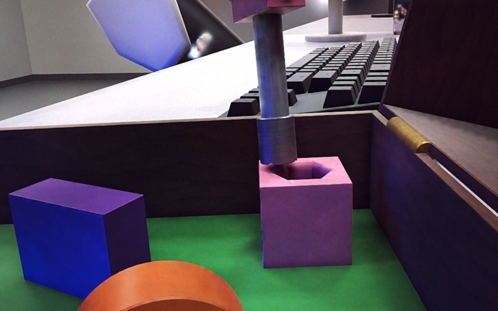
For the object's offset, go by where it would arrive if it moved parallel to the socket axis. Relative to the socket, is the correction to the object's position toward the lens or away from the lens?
Toward the lens

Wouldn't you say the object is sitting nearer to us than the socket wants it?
No

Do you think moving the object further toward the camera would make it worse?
No

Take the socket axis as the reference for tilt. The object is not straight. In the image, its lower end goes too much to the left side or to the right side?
right

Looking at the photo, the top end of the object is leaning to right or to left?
left

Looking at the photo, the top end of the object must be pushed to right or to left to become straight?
right

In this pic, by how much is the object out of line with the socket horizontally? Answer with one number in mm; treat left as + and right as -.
+7 mm

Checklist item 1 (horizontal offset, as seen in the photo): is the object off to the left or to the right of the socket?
Left

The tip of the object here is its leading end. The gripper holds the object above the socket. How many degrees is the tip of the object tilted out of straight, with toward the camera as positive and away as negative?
+8.3°

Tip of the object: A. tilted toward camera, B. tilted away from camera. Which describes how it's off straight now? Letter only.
A
